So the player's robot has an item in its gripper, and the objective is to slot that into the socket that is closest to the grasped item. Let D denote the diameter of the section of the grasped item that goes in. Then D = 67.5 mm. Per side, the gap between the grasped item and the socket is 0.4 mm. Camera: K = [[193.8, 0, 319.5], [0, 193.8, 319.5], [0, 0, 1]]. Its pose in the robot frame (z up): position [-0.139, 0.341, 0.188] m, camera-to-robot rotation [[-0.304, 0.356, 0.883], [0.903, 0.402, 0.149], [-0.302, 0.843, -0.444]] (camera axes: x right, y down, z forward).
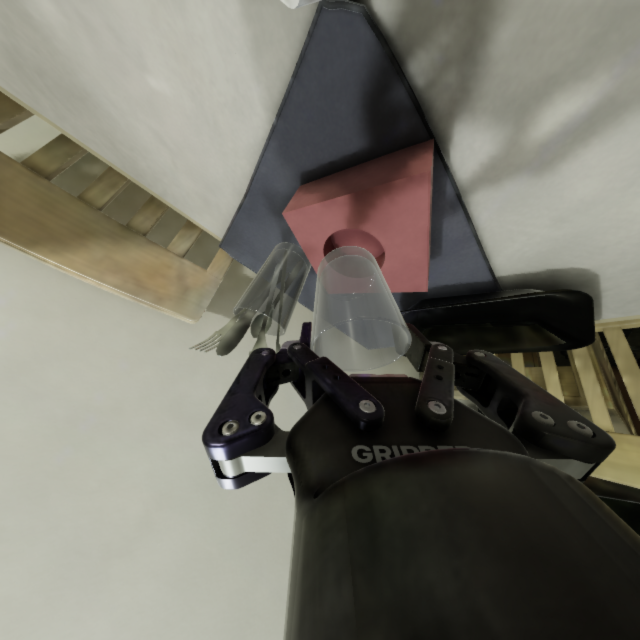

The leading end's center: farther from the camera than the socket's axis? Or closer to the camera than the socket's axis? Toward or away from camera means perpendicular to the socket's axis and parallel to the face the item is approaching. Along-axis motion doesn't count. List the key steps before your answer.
Leading end at (346, 272), socket at (352, 256)
Gap along the axis ≈ 19.2 mm
Pushed straight in, it lands at (350, 260)
Its miss has a component of 3.9 px farther from the camera
Scale that way ≈ 0.68 px/mm
Offset = 3.9 / 0.68 = 5.7 mm
Answer: Farther

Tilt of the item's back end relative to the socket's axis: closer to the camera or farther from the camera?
Closer

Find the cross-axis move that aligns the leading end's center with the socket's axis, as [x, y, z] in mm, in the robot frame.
[-5.8, -0.5, 0.0]

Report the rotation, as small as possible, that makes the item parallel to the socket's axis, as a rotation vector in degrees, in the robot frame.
[13, 18, 0]

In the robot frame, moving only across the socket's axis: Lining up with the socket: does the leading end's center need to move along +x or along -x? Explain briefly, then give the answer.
Move right ≈ 0.9 mm, along [-0.23, 0.97, 0.00]
Move farther from the camera ≈ -5.8 mm, along [0.97, 0.23, 0.00]
x: 0.9 × -0.23 + -5.8 × 0.97 = -5.8 mm
Answer: -x

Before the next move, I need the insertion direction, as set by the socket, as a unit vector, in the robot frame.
[0.00, 0.00, -1.00]

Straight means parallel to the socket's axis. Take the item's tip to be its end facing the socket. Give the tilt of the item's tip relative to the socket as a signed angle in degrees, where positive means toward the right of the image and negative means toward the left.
-16°

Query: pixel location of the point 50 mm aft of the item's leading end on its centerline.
(352, 305)

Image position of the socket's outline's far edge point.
(346, 276)

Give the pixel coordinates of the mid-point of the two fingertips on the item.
(353, 328)

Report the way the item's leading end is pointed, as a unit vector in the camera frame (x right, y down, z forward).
[-0.01, -0.76, 0.64]

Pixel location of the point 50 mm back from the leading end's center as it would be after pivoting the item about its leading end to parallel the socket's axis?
(334, 310)

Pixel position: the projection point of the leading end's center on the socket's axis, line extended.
(348, 269)
